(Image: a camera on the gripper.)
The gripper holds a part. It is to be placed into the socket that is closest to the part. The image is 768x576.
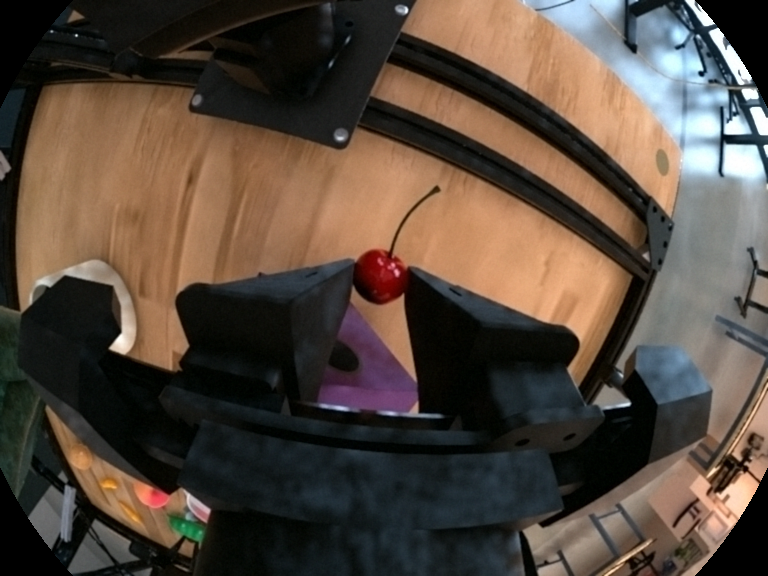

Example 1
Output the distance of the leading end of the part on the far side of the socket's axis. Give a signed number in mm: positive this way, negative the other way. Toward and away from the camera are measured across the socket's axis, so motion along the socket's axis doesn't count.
-2.2
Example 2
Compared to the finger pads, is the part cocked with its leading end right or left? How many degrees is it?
20.5 degrees left
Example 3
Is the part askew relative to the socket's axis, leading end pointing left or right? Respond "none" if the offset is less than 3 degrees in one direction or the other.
none
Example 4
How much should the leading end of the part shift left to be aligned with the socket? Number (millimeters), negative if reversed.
0.0
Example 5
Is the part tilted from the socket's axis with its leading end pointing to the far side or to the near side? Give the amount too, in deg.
8.8 degrees to the far side
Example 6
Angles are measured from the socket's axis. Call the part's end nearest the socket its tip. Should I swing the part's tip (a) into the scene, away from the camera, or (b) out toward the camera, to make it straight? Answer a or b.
b
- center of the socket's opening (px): (336, 353)
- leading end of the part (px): (368, 297)
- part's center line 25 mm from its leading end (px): (396, 246)
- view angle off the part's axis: 66.5 degrees
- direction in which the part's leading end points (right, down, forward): [-0.47, 0.81, 0.35]
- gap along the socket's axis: 31.7 mm
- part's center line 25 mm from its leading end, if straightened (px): (398, 246)
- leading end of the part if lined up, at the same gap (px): (369, 296)
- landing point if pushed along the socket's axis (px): (335, 354)
